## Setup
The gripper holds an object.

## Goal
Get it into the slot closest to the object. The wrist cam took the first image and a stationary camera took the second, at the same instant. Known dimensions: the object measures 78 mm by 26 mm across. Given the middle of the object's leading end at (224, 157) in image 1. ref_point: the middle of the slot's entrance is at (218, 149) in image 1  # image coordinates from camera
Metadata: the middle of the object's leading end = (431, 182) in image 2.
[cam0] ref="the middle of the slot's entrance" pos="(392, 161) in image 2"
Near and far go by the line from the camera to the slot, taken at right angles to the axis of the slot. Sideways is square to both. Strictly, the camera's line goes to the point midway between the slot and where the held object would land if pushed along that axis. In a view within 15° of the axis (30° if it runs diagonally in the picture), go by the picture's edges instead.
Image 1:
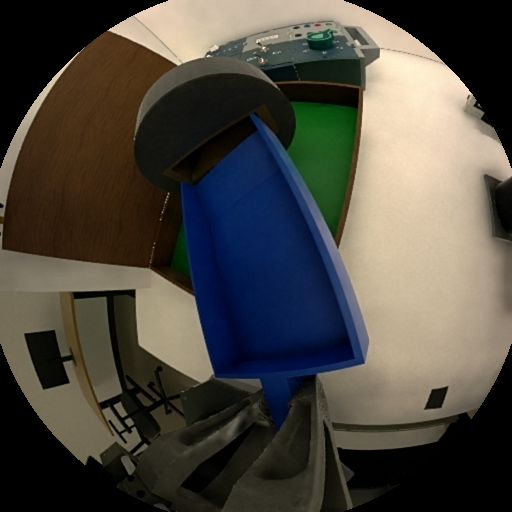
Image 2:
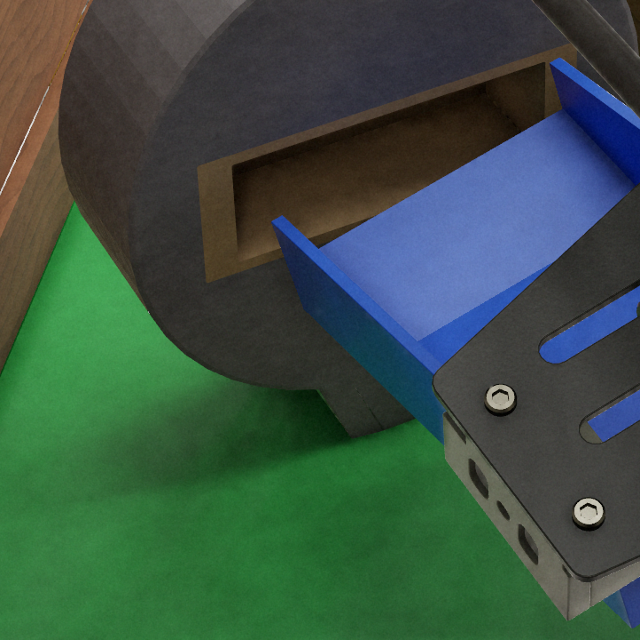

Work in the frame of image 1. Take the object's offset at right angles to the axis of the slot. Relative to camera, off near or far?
Near

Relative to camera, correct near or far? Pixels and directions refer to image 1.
Far

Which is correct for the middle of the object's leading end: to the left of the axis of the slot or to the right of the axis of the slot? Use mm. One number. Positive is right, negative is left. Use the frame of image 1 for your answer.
1.9

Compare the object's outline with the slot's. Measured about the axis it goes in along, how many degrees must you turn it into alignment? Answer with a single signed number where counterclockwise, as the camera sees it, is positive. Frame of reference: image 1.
-11 degrees

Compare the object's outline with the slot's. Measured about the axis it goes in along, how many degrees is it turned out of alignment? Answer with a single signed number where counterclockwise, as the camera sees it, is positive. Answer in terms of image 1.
+11 degrees

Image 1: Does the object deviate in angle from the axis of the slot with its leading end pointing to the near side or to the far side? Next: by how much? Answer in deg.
far side, 9 degrees

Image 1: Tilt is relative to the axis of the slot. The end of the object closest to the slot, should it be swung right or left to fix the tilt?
It should be swung left.

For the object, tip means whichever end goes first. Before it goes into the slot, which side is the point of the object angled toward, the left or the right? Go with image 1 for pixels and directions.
It's angled toward the right.
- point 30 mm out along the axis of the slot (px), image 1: (227, 176)
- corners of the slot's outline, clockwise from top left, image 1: (170, 169), (255, 111), (269, 134), (192, 180)
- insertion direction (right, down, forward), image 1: [-0.31, -0.93, 0.17]
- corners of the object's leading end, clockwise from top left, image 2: (270, 221), (559, 56), (585, 145), (303, 309)
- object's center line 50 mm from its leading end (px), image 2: (544, 277)
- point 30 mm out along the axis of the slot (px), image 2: (453, 234)
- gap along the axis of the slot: 13.8 mm
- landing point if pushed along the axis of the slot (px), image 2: (403, 149)
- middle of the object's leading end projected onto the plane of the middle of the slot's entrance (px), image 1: (220, 145)

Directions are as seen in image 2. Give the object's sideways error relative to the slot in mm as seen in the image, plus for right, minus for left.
+3.8 mm

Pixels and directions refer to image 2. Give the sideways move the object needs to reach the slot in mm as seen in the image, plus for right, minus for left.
-3.8 mm
